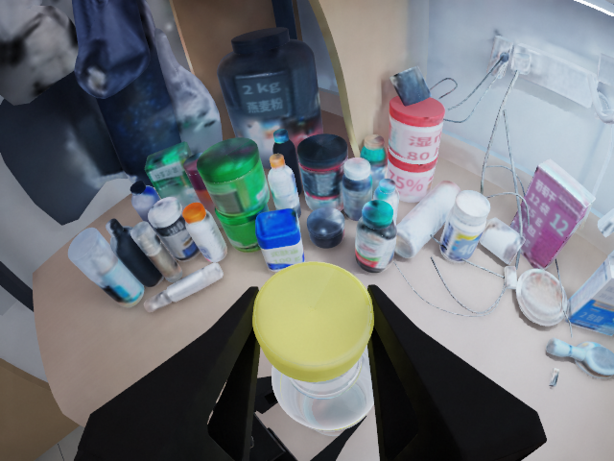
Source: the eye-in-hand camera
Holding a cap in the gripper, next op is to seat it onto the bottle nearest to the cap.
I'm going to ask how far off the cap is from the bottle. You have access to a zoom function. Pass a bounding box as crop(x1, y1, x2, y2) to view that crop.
crop(240, 260, 420, 440)
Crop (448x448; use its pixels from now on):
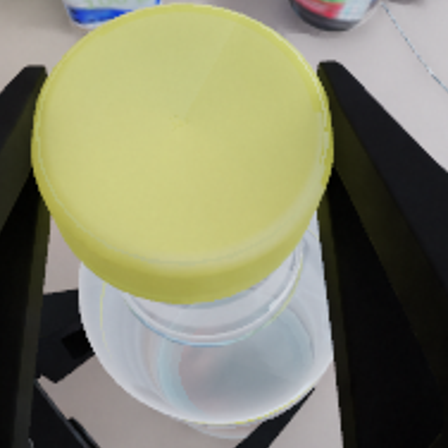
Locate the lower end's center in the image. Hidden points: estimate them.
(182, 174)
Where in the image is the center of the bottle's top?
(197, 215)
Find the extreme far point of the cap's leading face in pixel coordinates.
(151, 62)
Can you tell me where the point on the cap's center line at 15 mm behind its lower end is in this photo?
(182, 132)
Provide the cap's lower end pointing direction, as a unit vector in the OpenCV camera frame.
[0.03, 0.66, 0.75]
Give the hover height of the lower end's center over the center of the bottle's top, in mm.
27.9 mm
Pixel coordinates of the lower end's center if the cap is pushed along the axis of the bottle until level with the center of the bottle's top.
(199, 228)
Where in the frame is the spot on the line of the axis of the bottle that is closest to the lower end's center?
(181, 158)
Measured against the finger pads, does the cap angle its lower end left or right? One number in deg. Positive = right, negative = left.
0
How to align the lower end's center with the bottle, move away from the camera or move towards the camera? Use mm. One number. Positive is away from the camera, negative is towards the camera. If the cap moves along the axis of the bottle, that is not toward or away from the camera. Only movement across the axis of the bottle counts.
+2.6
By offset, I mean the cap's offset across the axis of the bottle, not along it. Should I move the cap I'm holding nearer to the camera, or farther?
I should move it farther.
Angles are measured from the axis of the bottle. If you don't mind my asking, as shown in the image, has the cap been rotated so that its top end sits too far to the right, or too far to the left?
Its top end sits 6° too far to the right.
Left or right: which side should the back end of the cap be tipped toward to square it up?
Left
